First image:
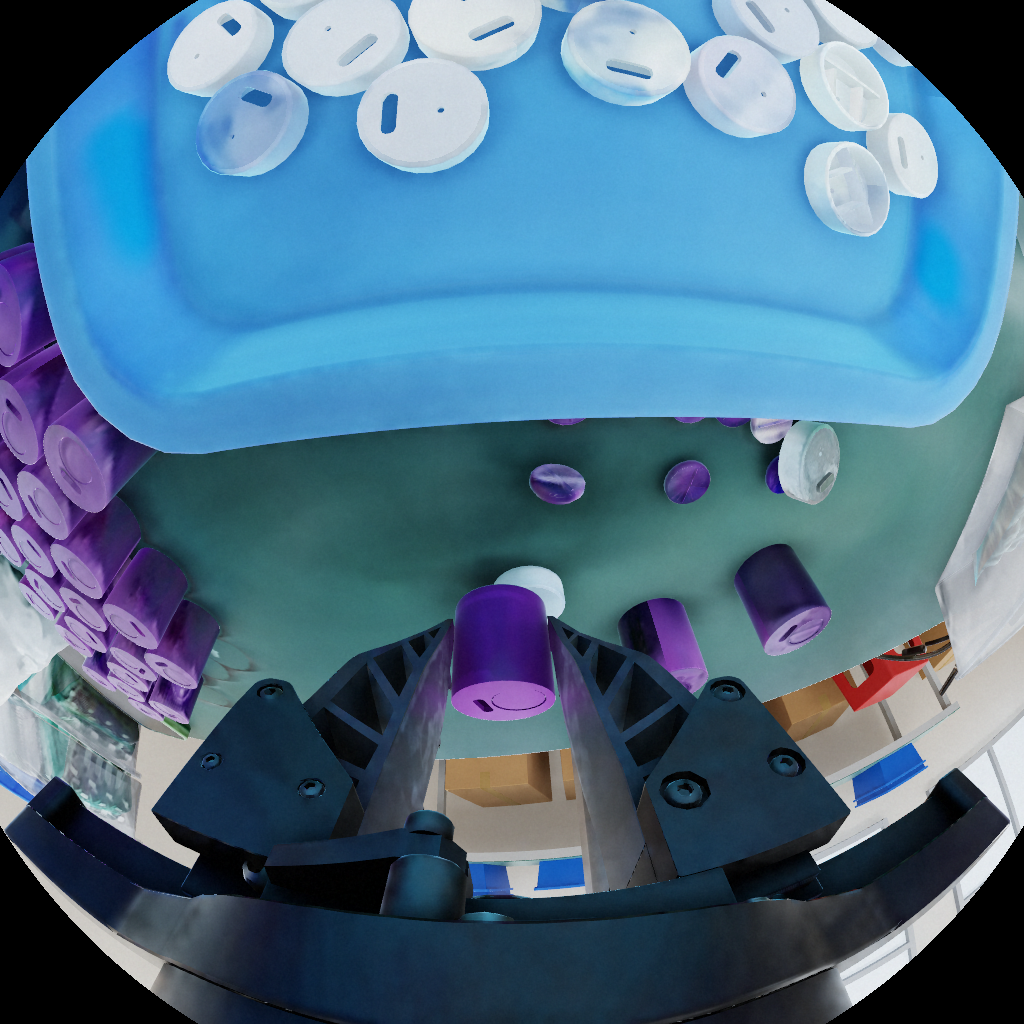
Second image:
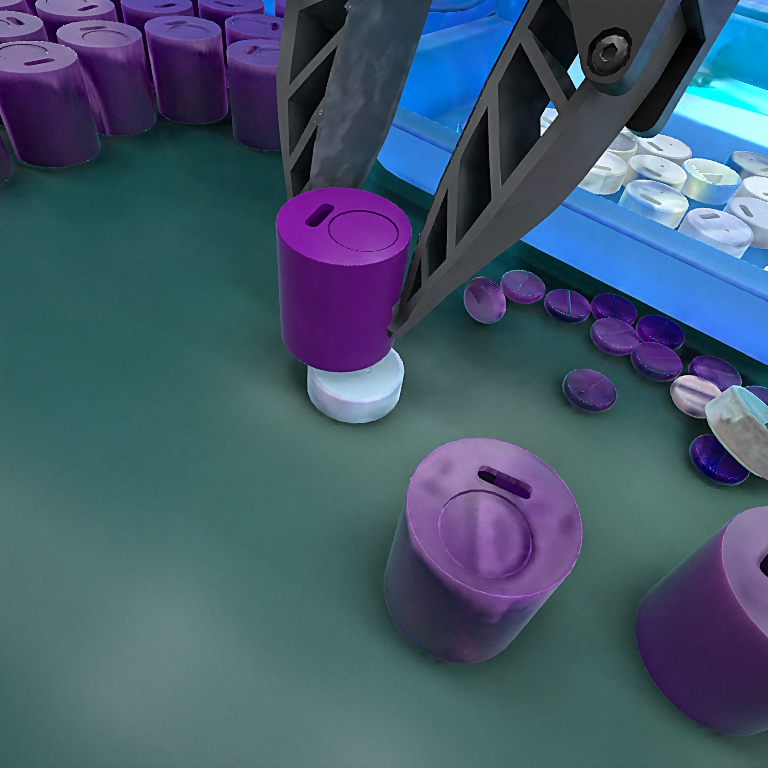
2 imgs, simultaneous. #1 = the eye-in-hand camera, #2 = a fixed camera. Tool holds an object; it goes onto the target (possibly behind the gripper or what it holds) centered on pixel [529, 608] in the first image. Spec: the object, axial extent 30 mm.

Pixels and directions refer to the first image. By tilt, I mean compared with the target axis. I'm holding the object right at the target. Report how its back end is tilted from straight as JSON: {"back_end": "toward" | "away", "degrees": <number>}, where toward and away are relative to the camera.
{"back_end": "away", "degrees": 2}
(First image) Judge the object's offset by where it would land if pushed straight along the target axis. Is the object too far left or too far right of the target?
left
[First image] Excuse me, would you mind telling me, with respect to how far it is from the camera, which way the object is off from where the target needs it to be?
Too near the camera
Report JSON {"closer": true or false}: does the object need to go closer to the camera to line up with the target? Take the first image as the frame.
{"closer": false}
